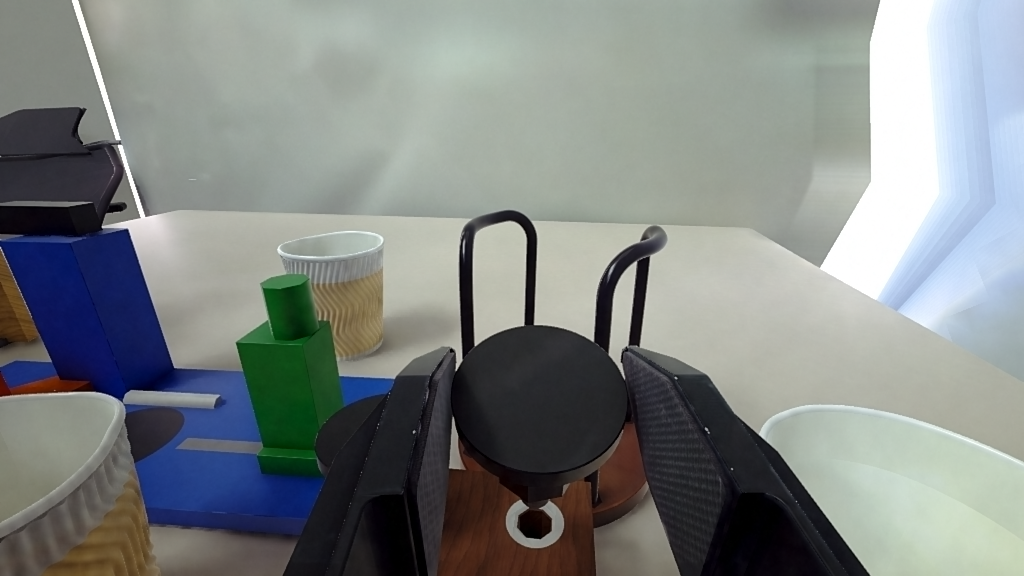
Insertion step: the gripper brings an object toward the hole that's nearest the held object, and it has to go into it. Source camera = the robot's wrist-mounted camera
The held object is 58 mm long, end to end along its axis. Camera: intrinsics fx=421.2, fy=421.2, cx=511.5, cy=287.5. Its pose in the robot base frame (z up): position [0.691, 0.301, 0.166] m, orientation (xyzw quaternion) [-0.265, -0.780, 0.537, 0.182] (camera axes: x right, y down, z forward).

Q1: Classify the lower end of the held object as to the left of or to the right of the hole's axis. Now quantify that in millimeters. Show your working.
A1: Leading end at (534, 497), hole at (534, 521)
Gap along the axis ≈ 17.4 mm
Pushed straight in, it lands at (533, 537)
Its miss has a component of 0.7 px left
Scale that way ≈ 2.96 px/mm
Offset = 0.7 / 2.96 = 0.2 mm
Answer: left, 0.2 mm

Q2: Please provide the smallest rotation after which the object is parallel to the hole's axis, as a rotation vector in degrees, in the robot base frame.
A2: [15, -13, 0]

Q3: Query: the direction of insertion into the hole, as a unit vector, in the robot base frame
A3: [0.00, 0.00, -1.00]

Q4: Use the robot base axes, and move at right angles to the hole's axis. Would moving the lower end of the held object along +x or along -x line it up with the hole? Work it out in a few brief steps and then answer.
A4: Move right ≈ 0.2 mm, along [-0.75, 0.67, 0.00]
Move to the far side ≈ 6.1 mm, along [-0.67, -0.75, 0.00]
x: 0.2 × -0.75 + 6.1 × -0.67 = -4.2 mm
Answer: -x

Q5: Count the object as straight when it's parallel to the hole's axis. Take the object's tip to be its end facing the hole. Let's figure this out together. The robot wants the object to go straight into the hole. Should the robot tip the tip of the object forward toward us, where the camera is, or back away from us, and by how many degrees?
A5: Forward toward us, 20 degrees.

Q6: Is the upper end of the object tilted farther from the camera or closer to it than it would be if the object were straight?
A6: closer

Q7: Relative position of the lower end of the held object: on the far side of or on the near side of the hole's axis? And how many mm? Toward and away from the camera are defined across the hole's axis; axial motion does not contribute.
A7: near side, 6.1 mm

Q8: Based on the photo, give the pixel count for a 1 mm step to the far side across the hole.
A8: 2.5

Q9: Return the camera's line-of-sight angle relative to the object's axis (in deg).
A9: 23°

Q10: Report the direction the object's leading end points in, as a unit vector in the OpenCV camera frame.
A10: [0.02, 0.76, 0.65]

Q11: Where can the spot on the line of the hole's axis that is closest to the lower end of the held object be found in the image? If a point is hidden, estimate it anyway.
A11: (535, 482)
